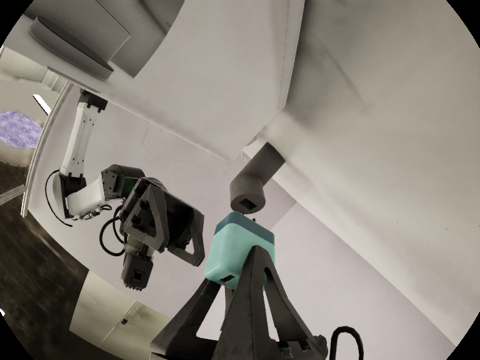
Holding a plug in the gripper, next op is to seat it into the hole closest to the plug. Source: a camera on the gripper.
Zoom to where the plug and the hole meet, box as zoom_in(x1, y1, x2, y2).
zoom_in(190, 200, 290, 300)
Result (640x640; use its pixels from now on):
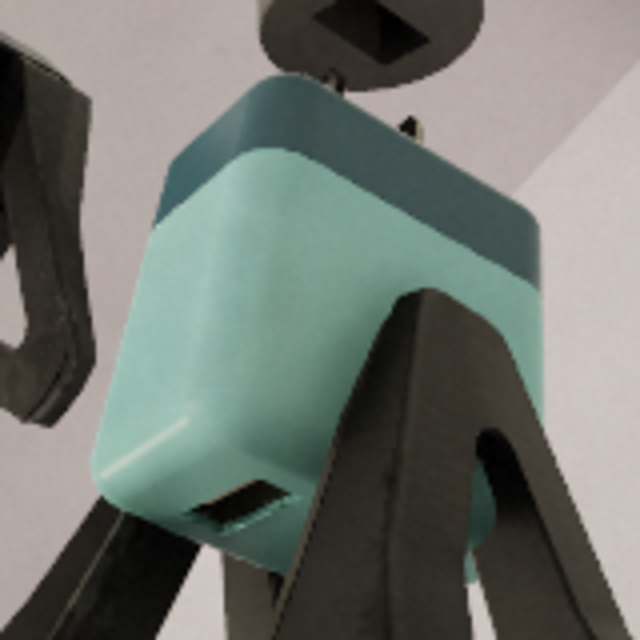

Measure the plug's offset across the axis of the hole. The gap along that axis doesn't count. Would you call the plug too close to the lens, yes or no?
No

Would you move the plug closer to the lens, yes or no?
Yes
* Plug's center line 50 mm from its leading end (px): x=328, y=441
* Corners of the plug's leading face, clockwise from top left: x=311, y=84, x=337, y=62, x=423, y=116, x=397, y=137
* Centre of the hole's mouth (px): x=372, y=29

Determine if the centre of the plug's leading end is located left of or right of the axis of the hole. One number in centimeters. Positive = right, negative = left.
-0.17

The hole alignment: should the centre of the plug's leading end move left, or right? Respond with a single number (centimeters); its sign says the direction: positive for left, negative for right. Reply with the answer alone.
-0.17
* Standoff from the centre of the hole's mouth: 0.97 cm

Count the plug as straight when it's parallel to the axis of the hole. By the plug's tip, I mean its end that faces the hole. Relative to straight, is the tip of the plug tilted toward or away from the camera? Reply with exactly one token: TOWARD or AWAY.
AWAY

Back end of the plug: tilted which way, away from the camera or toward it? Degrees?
Toward the camera, 13°
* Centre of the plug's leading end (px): x=368, y=100

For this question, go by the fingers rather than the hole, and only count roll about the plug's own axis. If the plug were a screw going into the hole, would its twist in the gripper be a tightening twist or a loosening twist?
It would be a loosening twist of 13 degrees.

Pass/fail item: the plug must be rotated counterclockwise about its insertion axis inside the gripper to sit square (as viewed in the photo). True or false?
False

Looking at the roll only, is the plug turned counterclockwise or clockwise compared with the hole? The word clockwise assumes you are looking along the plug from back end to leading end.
Counterclockwise

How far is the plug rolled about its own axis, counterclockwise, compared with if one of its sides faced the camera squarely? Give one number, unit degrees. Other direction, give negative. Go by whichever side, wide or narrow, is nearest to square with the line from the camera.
-34
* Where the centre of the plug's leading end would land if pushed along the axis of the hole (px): x=360, y=40
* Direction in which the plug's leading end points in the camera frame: [0.11, -0.55, 0.83]
